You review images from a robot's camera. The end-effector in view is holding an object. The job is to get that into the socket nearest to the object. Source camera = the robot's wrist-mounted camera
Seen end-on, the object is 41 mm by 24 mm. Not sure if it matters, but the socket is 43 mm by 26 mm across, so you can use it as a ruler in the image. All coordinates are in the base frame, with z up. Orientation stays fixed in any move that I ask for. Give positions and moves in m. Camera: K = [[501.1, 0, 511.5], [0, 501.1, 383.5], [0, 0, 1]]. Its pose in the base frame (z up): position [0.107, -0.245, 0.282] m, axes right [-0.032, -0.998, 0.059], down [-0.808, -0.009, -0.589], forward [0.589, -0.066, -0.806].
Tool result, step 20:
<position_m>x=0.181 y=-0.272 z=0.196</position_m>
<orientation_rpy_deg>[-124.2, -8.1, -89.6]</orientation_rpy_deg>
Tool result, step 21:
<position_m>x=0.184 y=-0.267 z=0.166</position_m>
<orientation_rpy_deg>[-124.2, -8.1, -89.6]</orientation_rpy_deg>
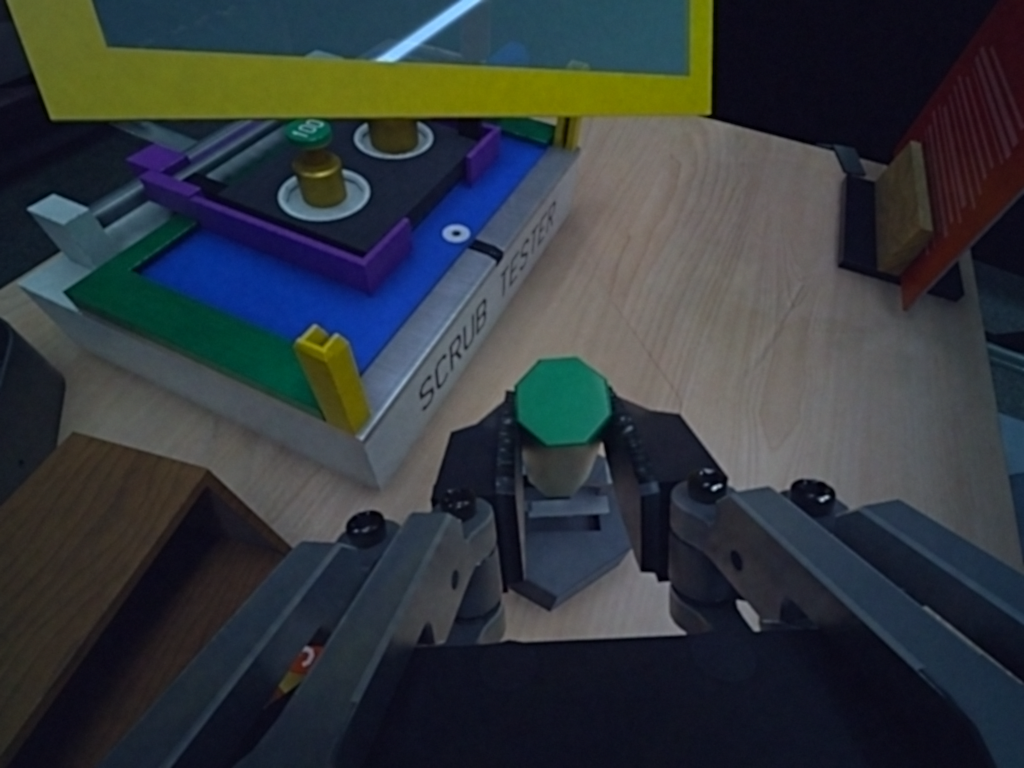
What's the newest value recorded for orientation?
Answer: [-124.2, -8.1, -89.6]
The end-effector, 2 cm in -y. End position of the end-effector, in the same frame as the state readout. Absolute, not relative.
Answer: x=0.184 y=-0.287 z=0.166
